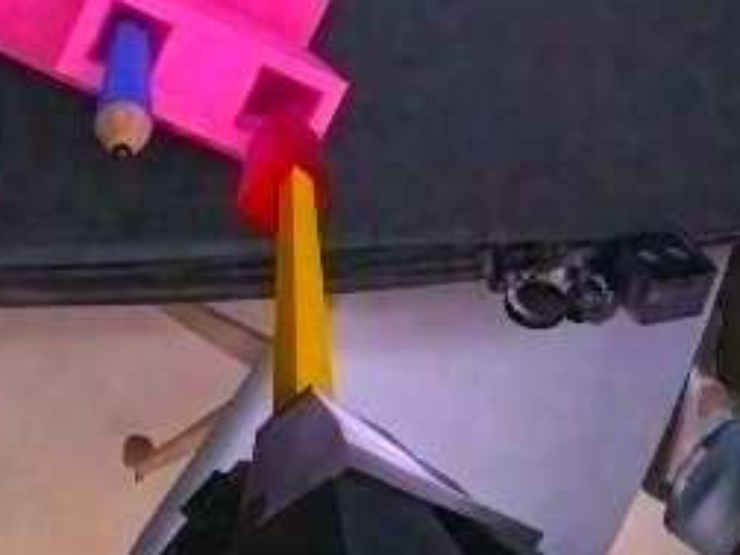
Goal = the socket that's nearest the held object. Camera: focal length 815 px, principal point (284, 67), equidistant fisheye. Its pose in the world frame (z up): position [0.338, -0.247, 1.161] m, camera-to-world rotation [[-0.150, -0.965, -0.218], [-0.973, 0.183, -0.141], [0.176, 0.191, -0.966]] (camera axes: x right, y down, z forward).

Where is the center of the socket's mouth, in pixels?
(277, 110)
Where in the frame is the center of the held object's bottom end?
(283, 138)
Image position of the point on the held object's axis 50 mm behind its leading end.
(282, 189)
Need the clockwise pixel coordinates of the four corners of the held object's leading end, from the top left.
(279, 103), (319, 134), (287, 172), (247, 142)
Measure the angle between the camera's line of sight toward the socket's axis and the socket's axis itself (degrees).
17.1 degrees
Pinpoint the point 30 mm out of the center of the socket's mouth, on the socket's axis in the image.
(295, 137)
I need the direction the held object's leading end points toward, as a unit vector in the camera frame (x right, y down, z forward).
[0.00, -0.15, 0.99]
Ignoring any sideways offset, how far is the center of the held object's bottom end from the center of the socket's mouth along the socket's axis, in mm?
Can't tell exactly from this far: probably 1 to 27 mm. A closer look would help.
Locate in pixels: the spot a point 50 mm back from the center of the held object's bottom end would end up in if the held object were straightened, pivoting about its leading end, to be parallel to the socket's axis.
(320, 196)
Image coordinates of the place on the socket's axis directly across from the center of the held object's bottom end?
(284, 121)
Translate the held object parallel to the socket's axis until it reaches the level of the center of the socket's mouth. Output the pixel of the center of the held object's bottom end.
(276, 126)
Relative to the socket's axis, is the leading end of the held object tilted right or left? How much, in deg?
right, 10.3 degrees
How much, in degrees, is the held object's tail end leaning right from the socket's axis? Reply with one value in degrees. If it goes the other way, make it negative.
-10.3
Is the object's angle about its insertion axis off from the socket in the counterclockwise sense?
No.
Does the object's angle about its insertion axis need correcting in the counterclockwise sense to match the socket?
Yes.
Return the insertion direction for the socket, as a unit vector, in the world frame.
[0.00, 0.00, -1.00]
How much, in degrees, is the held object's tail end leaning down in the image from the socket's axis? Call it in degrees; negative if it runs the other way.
-2.3
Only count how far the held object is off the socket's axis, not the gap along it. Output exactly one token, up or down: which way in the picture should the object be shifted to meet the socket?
up
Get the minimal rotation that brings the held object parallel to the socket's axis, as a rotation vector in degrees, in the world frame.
[10, -4, 0]
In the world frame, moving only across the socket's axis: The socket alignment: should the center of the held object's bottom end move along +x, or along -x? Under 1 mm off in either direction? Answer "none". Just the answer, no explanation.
+x
